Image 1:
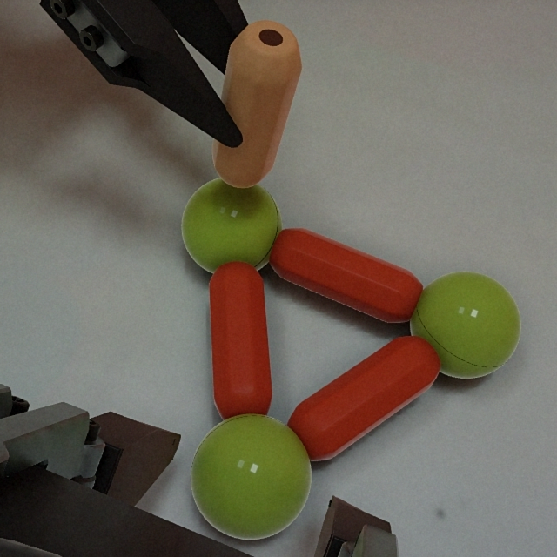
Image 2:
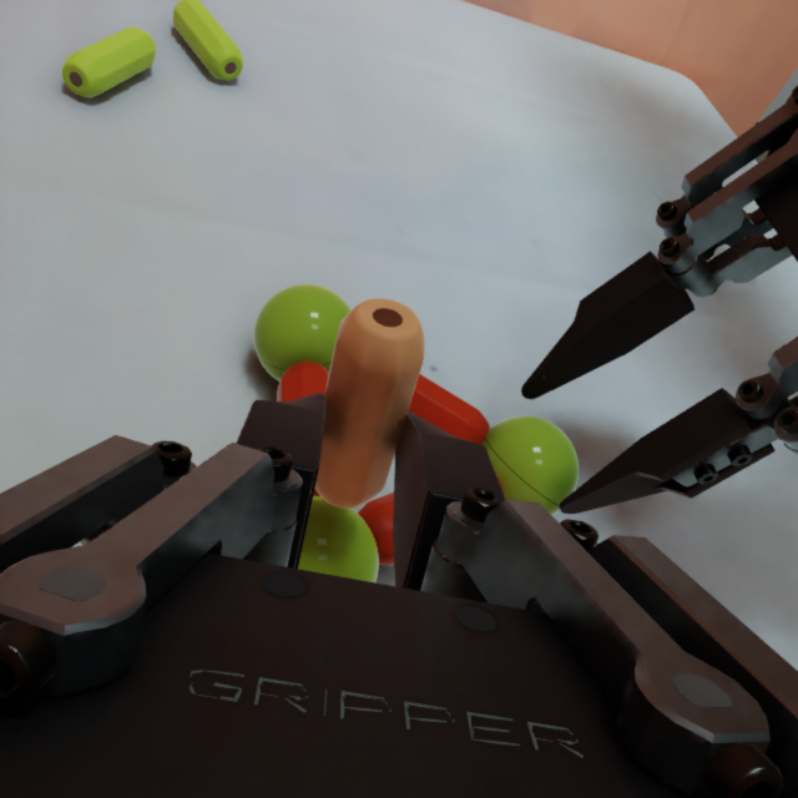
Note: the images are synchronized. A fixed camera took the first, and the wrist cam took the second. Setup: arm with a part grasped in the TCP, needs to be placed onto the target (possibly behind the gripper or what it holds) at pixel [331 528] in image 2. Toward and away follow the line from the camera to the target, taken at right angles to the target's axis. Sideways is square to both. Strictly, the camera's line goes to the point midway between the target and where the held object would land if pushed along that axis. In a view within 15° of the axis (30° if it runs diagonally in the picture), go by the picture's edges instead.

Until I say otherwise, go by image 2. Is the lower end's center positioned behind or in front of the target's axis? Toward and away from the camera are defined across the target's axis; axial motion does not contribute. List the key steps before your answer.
Image 2: lower end at [343, 488], target at [331, 528]
Image 1: lower end at [239, 172], target at [231, 198]
Let g be the gap along the axis, d the offset away from image 2's camera, and s the offset to the right in image 2
s ≈ -2.1 mm
In image 2 it looks 9.3 mm out along the axis: 0.59 g + 0.81 d + 0.01 s = 9.3
In image 1 it looks 7.8 mm out along the axis: 0.57 g - 0.67 d - 0.48 s = 7.8
Solving: g = 13.7 mm, d = 1.5 mm
=> behind
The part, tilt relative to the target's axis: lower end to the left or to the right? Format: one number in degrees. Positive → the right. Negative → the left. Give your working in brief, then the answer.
Lower end at [343, 488]
50 mm back along its center line: [387, 319]
If it were straight, that would be at [422, 343]
The difference has a component of 42.6 px to the left
At about 5.17 px/mm, that's 42.6 / 5.17 = 8.2 mm
Its top leans asin(8.2 / 50) = 9° that way, so its lower end points to the right
=> 9
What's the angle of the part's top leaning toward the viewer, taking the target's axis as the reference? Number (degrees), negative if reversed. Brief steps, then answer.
If it were straight, the part would be seen about 39° from end-on
It's seen about 42° from end-on
Its top leans 42 - 39 = 3° away from the viewer, so its lower end points toward the viewer
=> -3
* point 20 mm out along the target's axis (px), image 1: [230, 159]
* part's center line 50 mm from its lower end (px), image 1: [270, 39]
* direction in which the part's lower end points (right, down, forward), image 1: [-0.20, 0.52, 0.83]
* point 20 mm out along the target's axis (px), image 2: [357, 482]
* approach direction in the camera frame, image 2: [-0.35, 0.64, 0.69]
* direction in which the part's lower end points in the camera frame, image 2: [-0.22, 0.73, 0.65]
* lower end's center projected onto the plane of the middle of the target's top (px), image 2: [326, 519]
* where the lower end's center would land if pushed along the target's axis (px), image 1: [239, 198]
